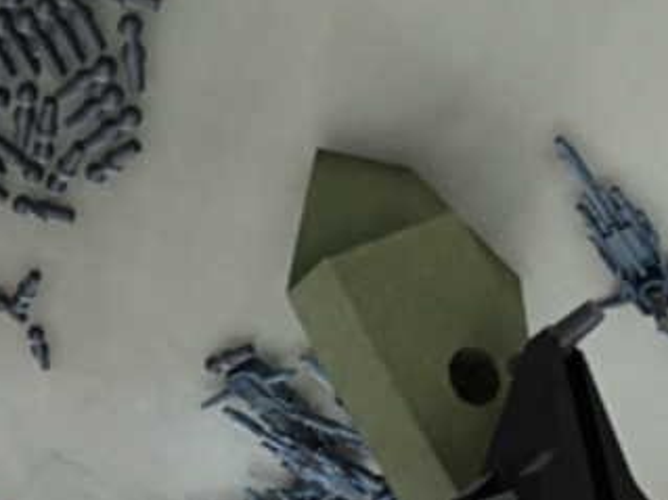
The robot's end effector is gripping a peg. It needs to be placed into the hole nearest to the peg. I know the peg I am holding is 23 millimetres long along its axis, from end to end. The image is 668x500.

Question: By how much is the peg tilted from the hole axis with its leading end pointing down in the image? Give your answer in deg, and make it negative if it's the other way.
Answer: 13
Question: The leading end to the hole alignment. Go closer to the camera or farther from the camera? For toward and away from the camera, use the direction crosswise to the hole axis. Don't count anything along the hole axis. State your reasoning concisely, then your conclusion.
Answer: Leading end at (511, 378), hole at (474, 376)
Gap along the axis ≈ 13.6 mm
Pushed straight in, it lands at (473, 394)
Its miss has a component of 8.5 px closer to the camera
Scale that way ≈ 3.77 px/mm
Offset = 8.5 / 3.77 = 2.3 mm
Answer: Farther
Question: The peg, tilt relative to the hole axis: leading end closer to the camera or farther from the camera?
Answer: Closer
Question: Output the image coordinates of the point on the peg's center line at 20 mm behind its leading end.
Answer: (584, 319)
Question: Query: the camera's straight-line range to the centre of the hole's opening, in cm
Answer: 16.1 cm
